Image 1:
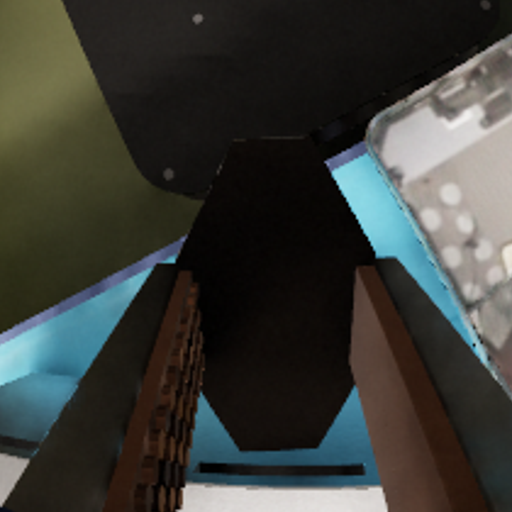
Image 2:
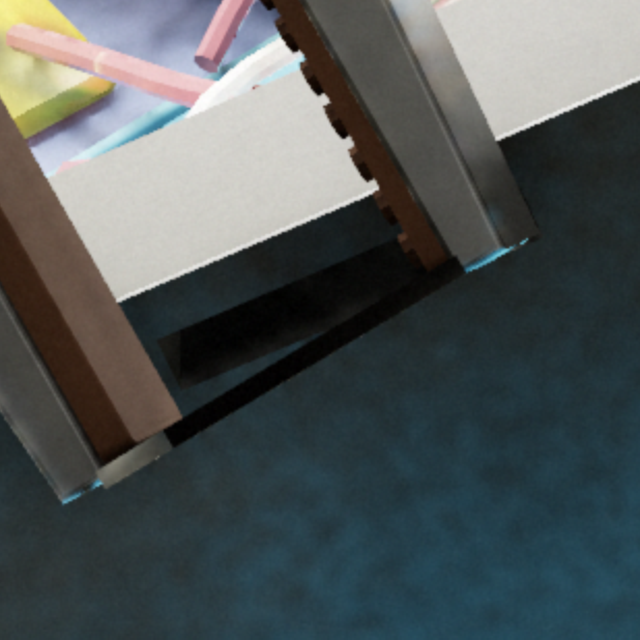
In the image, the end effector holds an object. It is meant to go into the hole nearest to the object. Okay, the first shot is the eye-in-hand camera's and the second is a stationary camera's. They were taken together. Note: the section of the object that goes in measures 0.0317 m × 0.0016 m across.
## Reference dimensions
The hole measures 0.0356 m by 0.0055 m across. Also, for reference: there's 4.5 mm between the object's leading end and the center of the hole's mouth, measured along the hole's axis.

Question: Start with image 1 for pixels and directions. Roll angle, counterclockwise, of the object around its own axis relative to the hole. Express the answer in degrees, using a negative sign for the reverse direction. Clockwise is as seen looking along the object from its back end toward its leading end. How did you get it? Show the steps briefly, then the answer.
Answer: Across its leading end, its midline runs from (237, 449) to (320, 445)
Matched to the hole, that would run from (238, 445) to (320, 449)
So it's rolled about 9° counterclockwise
Answer: 9

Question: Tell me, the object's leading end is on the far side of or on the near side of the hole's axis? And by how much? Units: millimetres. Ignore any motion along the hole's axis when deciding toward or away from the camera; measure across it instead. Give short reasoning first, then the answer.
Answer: Image 1: leading end at (279, 448), hole at (278, 470)
Image 2: leading end at (360, 326), hole at (349, 289)
Let g be the gap along the axis, d the offset away from image 1's camera, and s the offset to the right in image 1
s ≈ 0.2 mm
In image 1 it looks 4.9 mm out along the axis: 0.9 g + 0.44 d = 4.9
In image 2 it looks 3.4 mm out along the axis: 0.38 g + 0.84 d + 0.38 s = 3.4
Solving: g = 4.5 mm, d = 1.9 mm
Answer: 1.9 mm to the far side

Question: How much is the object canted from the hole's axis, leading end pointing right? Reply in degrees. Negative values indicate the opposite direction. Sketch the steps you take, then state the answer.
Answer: Leading end at (279, 448)
50 mm back along its center line: (275, 222)
If it were straight, that would be at (271, 209)
The difference has a component of 3.0 px right
At about 5.5 px/mm, that's 3.0 / 5.5 = 0.5 mm
Its back end leans asin(0.5 / 50) = 1° that way, so its leading end points left
Answer: -1

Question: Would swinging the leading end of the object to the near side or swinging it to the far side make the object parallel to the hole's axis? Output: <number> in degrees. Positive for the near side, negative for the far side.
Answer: 21

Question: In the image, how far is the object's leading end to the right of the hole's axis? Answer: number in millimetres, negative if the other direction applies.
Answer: 0.2

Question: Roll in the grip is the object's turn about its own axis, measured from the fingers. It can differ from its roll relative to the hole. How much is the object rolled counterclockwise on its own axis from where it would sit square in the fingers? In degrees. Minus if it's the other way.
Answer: 1
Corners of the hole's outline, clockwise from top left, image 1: (199, 461), (364, 463), (365, 475), (192, 472)
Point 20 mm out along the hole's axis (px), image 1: (276, 381)
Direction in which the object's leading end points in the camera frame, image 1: [0.05, 0.96, 0.28]
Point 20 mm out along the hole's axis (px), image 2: (359, 378)
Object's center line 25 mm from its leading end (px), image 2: (316, 351)
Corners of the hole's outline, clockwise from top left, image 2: (156, 340), (519, 185), (543, 238), (181, 390)
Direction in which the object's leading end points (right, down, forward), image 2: [0.17, -0.06, 0.98]
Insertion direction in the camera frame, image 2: [-0.03, -0.36, 0.93]
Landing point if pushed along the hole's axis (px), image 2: (358, 306)
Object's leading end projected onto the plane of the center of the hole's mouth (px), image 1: (279, 466)

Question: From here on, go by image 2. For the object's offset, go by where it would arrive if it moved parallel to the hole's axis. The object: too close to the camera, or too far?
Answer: Too far

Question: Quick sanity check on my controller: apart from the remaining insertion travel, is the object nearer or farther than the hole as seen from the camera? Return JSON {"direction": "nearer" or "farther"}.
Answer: {"direction": "farther"}
